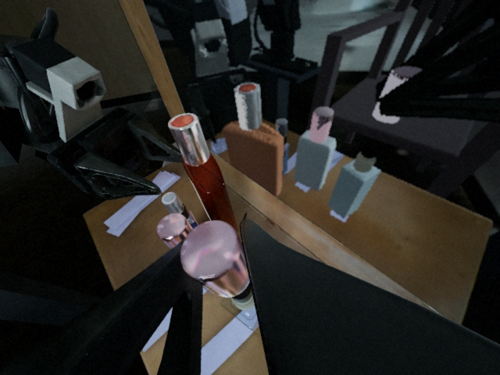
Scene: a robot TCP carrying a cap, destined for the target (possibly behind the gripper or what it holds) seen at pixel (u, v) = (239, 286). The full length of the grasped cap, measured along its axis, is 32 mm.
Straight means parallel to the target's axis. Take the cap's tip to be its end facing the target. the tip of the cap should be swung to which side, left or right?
left
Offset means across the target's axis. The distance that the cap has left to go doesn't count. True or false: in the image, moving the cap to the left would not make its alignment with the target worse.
False
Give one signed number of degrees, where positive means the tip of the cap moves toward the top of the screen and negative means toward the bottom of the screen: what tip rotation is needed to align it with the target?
-2
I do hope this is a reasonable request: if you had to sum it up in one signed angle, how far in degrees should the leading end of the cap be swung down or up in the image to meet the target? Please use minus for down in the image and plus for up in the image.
-2°
